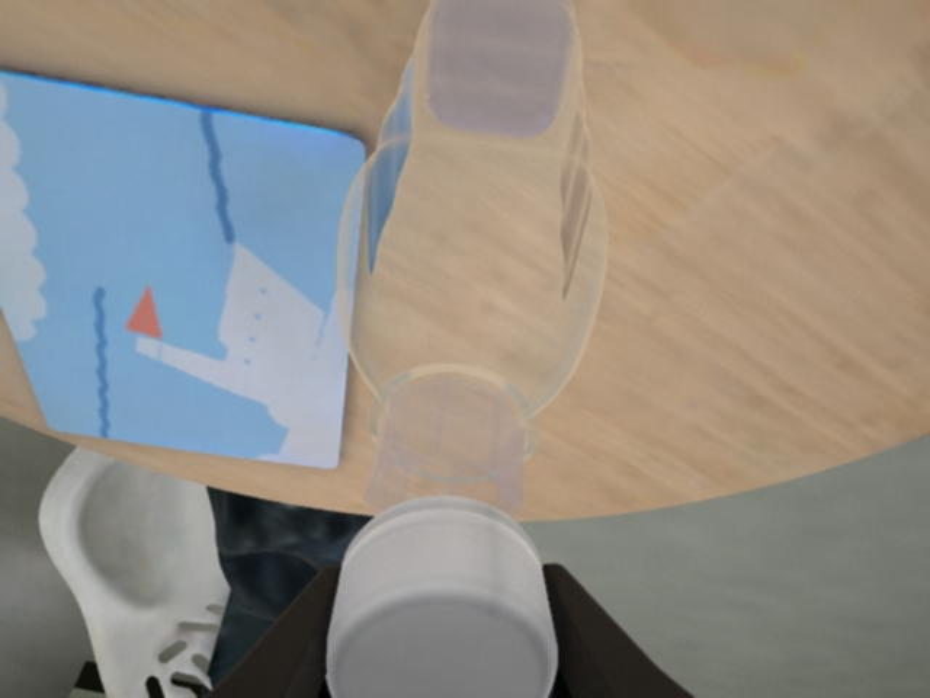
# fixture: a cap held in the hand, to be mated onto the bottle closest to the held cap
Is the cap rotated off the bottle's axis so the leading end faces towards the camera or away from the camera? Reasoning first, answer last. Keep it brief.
If it were straight, the cap would be seen about 62° from end-on
It's seen about 42° from end-on
Its tail end leans 62 - 42 = 20° towards the camera, so its leading end points away from the camera
Answer: away

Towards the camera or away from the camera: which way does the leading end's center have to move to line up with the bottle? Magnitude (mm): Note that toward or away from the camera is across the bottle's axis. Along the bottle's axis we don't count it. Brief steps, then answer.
Leading end at (441, 568), bottle at (442, 502)
Gap along the axis ≈ 9.1 mm
Pushed straight on, it lands at (447, 520)
Its miss has a component of 16.8 px away from the camera
Scale that way ≈ 3.2 px/mm
Offset = 16.8 / 3.2 = 5.2 mm
Answer: 5.2 mm towards

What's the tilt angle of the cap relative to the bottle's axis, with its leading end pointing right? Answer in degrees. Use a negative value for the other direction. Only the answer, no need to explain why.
-4

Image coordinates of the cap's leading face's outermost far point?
(436, 638)

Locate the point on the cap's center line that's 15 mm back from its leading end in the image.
(441, 641)

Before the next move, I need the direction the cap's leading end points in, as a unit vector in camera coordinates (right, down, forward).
[-0.03, -0.40, 0.91]

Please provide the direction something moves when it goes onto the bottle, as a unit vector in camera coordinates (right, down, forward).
[0.08, -0.69, 0.72]

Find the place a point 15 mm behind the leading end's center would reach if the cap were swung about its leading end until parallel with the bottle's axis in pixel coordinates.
(431, 661)

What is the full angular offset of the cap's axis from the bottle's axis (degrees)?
21
